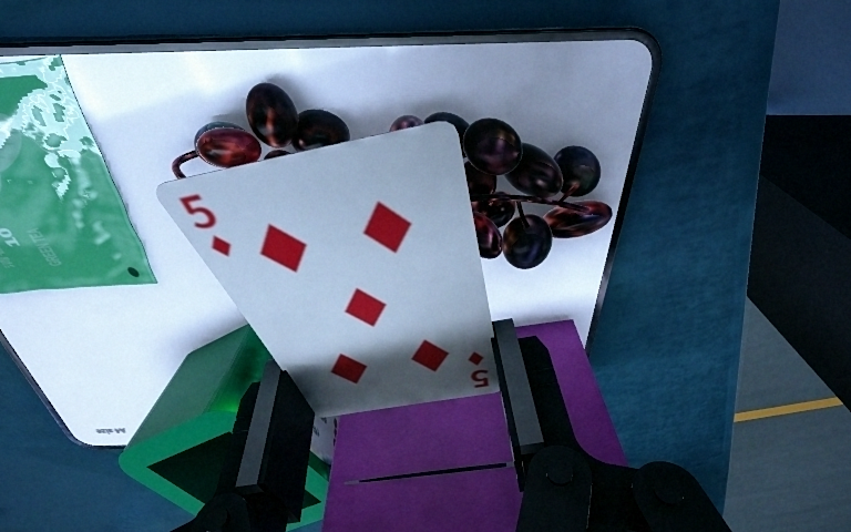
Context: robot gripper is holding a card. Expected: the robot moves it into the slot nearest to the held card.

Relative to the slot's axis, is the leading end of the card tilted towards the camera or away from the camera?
away
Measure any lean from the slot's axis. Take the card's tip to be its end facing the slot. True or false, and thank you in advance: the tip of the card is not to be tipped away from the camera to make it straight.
True
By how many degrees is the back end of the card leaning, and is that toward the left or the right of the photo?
3.9°, toward the left.
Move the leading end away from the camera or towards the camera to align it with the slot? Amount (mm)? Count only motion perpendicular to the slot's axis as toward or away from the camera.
14 mm away
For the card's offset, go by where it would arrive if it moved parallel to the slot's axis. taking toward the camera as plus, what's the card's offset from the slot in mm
+14 mm
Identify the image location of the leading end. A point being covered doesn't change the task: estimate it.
(407, 404)
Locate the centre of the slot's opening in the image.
(431, 472)
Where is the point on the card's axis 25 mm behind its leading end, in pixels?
(385, 354)
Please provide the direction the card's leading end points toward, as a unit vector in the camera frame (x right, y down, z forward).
[0.20, 0.71, 0.68]
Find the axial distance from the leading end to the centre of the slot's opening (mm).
57
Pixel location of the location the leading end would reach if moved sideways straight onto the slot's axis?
(401, 370)
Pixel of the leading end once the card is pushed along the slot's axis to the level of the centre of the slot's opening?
(438, 507)
